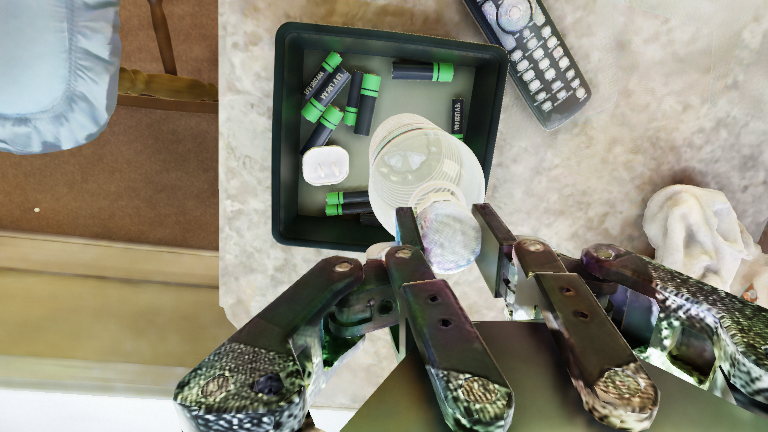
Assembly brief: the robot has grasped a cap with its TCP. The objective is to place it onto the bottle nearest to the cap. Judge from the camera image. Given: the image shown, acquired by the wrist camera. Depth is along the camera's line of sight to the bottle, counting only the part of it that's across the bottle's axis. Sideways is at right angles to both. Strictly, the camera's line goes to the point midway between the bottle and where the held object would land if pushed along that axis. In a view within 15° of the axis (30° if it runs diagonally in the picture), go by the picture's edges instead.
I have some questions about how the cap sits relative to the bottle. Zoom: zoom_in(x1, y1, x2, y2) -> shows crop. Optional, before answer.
zoom_in(380, 160, 510, 290)
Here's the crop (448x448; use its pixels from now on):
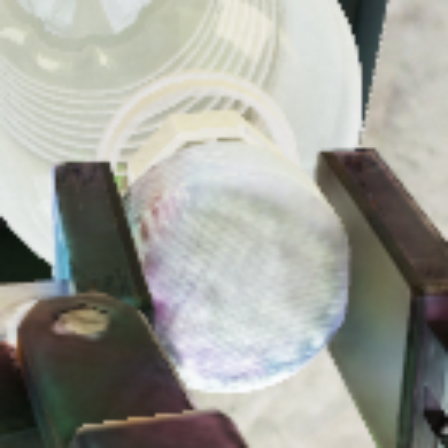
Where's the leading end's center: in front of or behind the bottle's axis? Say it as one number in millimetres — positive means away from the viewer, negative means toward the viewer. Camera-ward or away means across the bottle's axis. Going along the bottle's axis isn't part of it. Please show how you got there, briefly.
Leading end at (218, 252), bottle at (214, 203)
Gap along the axis ≈ 20.0 mm
Pushed straight on, it lands at (190, 196)
Its miss has a component of 16.3 px toward the viewer
Scale that way ≈ 7.27 px/mm
Offset = 16.3 / 7.27 = 2.2 mm
=> -2.2
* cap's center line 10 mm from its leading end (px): (235, 286)
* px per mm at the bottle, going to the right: 7.8
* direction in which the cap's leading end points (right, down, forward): [-0.06, -0.33, 0.94]
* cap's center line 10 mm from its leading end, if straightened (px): (234, 285)
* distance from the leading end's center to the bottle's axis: 3.2 mm
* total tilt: 1°
